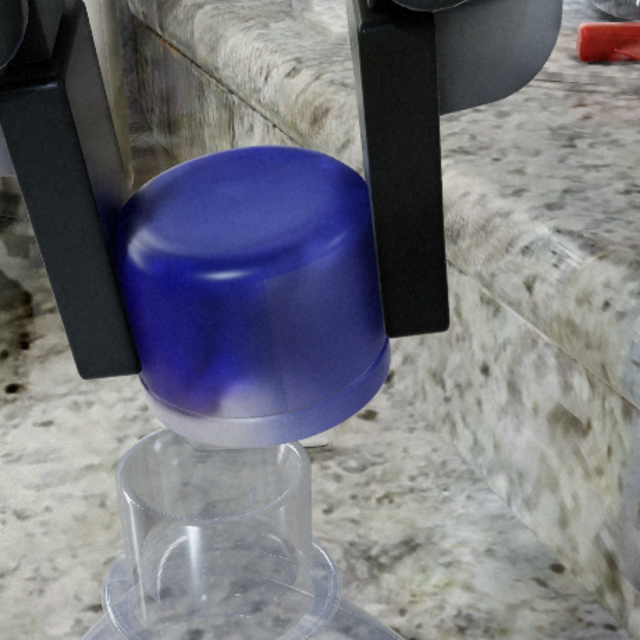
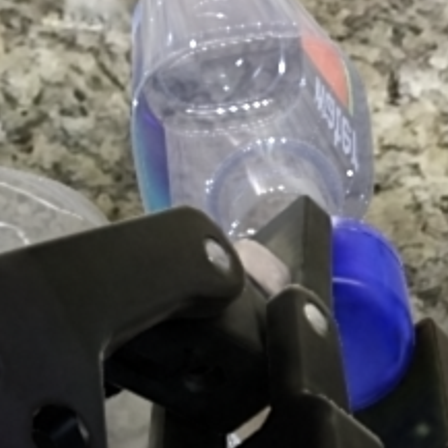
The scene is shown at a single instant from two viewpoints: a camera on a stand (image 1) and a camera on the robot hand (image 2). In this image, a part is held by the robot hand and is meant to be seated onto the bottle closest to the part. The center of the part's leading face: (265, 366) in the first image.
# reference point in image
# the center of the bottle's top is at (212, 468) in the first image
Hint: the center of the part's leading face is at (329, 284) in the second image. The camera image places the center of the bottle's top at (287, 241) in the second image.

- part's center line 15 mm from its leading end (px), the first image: (247, 263)
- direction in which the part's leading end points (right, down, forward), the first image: [0.18, 0.74, 0.64]
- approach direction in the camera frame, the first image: [0.07, 0.84, 0.54]
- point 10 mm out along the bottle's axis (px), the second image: (294, 262)
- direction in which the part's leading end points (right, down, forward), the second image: [-0.04, -0.34, 0.94]
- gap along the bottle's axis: 13.4 mm
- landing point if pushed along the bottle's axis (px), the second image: (317, 254)
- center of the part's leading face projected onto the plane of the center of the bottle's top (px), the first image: (268, 457)
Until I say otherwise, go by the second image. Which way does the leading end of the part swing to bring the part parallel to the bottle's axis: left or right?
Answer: left
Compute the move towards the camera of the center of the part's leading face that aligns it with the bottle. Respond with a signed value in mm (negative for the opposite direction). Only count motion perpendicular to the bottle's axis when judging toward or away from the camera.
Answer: 5.7
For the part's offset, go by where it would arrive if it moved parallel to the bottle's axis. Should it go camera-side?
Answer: Yes.
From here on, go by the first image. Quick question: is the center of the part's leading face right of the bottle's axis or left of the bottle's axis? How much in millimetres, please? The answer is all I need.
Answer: 7.3 mm right
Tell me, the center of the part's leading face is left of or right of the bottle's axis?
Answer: right
